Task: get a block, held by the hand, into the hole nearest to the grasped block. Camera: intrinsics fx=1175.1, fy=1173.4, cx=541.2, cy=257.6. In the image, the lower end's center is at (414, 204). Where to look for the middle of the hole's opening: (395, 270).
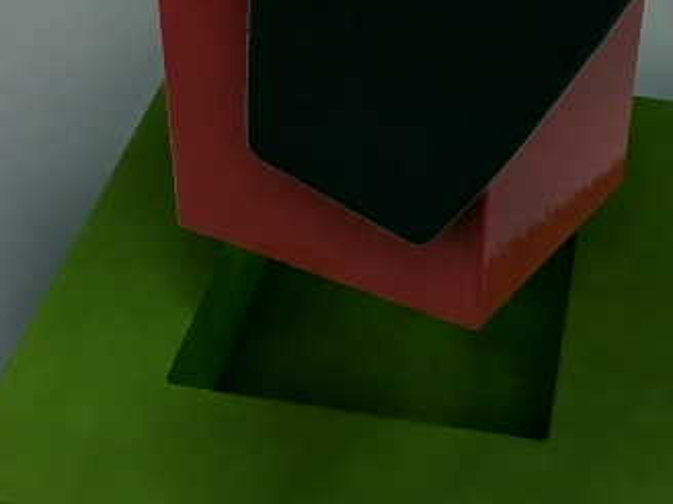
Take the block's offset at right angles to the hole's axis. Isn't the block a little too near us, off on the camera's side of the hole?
No
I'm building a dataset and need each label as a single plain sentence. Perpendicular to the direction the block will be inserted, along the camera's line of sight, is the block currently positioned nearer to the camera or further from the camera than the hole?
It is positioned further from the camera.
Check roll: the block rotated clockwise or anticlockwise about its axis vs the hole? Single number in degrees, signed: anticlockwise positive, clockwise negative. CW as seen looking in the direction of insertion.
-20
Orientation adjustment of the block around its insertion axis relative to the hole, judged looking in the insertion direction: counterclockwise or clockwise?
counterclockwise
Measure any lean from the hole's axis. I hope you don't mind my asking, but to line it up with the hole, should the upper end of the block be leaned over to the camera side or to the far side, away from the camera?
Camera side
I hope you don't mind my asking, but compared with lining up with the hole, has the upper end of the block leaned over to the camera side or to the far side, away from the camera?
Far side
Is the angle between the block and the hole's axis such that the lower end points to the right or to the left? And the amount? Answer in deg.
2° left
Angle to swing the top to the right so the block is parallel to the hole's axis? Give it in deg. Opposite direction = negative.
-2
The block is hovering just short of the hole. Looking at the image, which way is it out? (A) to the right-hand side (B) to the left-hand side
A
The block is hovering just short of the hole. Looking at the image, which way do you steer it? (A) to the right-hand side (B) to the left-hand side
B
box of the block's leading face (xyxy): [175, 109, 624, 334]
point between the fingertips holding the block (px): (409, 94)
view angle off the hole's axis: 41°
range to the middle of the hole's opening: 15.3 cm
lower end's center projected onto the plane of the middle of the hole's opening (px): (414, 256)
